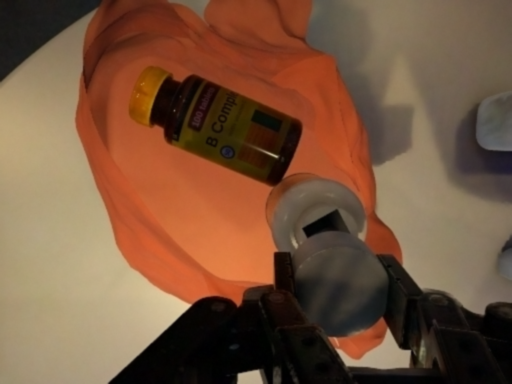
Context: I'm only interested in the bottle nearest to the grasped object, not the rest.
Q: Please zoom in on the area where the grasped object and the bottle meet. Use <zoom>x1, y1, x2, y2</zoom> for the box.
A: <zoom>240, 170, 410, 340</zoom>
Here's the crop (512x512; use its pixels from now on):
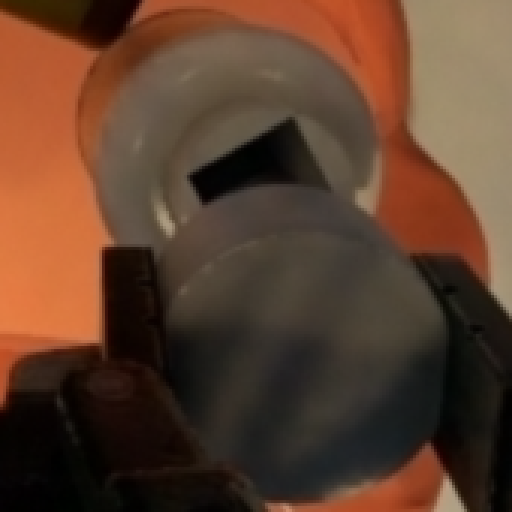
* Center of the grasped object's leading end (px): [278, 307]
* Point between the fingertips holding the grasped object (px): [275, 311]
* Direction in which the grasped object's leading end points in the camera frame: [0.03, -0.26, 0.97]
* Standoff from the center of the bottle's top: 33.9 mm
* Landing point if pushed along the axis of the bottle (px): [232, 246]
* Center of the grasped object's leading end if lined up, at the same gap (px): [320, 249]
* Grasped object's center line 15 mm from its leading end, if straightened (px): [304, 342]
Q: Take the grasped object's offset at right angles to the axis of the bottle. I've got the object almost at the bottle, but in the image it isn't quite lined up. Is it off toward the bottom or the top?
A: bottom
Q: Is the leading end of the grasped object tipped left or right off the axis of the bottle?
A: Right
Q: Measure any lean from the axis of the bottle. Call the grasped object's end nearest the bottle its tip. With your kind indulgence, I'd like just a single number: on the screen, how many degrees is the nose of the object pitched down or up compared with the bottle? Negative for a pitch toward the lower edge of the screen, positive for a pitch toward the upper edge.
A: +9°
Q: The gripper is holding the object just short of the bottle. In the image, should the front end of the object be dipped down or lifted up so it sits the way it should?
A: down
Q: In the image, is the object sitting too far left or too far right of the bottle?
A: Left
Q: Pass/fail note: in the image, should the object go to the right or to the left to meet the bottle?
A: To the right
